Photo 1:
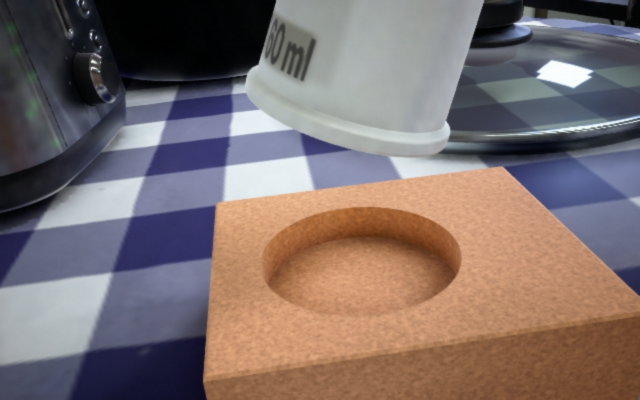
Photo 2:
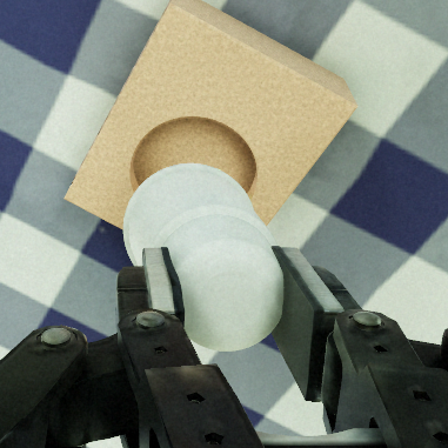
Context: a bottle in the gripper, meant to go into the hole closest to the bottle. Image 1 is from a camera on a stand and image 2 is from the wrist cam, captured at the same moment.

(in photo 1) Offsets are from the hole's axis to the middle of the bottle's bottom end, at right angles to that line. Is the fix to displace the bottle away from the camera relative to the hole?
Yes

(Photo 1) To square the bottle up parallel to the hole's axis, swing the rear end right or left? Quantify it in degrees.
left, 20°

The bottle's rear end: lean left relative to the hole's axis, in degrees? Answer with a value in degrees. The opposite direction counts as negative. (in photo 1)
-20
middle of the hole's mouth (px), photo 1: (359, 253)
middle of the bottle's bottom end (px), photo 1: (346, 113)
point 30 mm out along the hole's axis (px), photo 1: (352, 141)
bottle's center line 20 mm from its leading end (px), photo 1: (373, 22)
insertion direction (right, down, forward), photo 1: [0.08, 0.89, 0.45]
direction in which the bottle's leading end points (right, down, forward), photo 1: [-0.26, 0.87, 0.42]
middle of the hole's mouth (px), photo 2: (192, 175)
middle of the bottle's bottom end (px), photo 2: (188, 227)
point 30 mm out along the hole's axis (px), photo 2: (187, 212)
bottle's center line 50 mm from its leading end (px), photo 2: (214, 272)
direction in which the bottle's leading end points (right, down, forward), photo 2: [0.00, -0.17, 0.99]
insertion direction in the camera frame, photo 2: [0.18, -0.44, 0.88]
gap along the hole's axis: 37.3 mm
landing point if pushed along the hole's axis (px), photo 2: (194, 180)
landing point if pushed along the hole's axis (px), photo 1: (354, 257)

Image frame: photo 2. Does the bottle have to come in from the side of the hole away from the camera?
Yes
